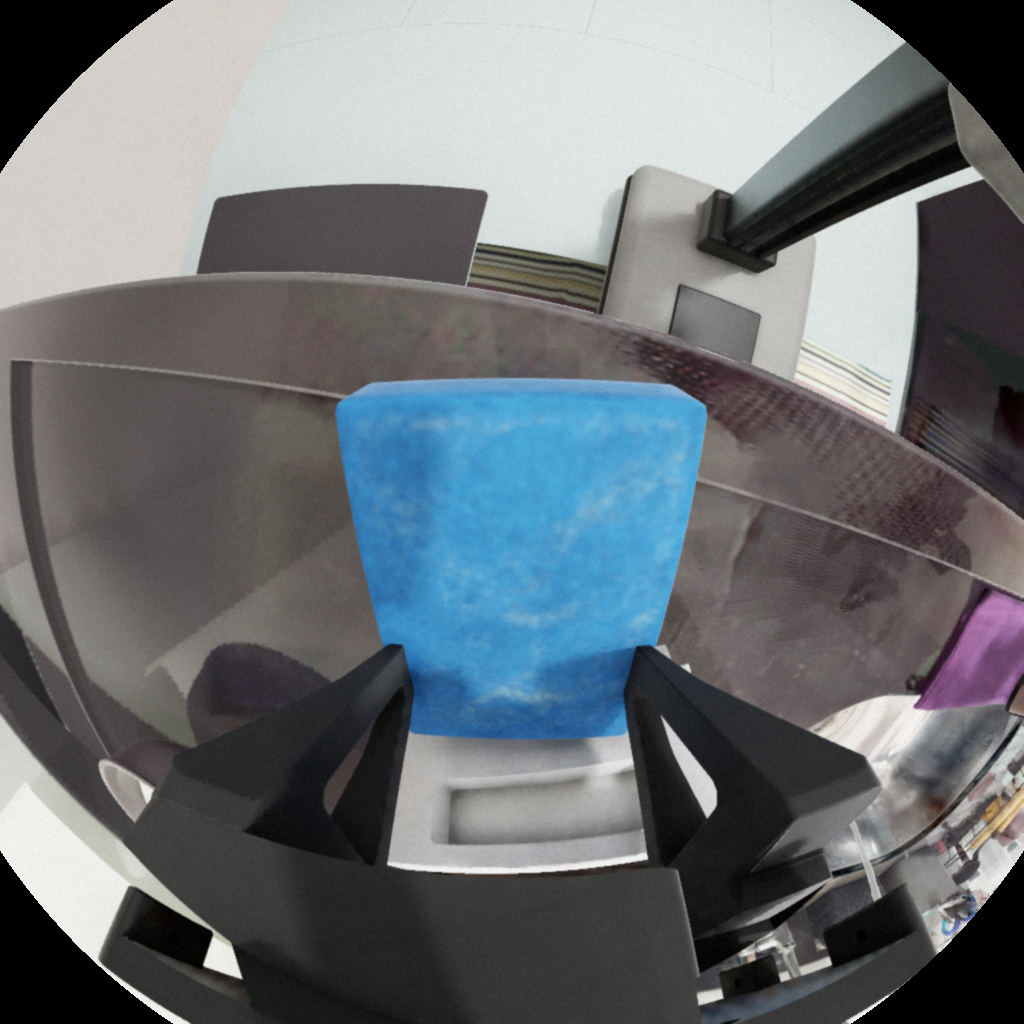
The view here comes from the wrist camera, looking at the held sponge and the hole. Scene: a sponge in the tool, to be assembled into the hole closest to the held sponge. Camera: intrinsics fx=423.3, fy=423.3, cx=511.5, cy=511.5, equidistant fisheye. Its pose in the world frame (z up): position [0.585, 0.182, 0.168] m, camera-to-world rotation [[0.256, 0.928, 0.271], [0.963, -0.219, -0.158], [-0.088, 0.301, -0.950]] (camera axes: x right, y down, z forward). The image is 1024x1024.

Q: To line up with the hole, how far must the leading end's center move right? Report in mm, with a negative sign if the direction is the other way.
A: 4.3
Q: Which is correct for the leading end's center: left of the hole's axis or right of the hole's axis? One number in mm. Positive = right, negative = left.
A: -4.3
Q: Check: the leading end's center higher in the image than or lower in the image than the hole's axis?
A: higher
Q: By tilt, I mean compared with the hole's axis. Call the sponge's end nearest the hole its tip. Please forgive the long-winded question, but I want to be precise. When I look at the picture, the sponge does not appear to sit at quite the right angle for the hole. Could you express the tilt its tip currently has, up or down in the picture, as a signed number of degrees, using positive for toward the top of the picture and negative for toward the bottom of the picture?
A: -9.6°
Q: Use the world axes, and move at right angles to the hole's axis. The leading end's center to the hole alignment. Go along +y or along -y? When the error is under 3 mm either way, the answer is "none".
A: +y
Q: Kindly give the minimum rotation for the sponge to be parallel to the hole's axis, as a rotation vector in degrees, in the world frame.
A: [5, 10, 15]
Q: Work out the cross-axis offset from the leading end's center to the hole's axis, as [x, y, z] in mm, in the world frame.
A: [10.7, 4.1, 28.5]
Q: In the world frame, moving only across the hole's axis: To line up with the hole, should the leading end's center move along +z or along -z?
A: +z
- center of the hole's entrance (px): [540, 806]
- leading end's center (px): [518, 716]
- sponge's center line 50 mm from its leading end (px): [519, 609]
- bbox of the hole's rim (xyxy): [430, 753, 665, 844]
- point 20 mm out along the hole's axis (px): [526, 793]
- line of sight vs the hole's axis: 17.2°
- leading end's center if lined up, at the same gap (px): [532, 799]
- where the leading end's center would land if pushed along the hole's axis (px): [526, 728]
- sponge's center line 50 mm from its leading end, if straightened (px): [467, 637]
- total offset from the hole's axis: 30.7 mm
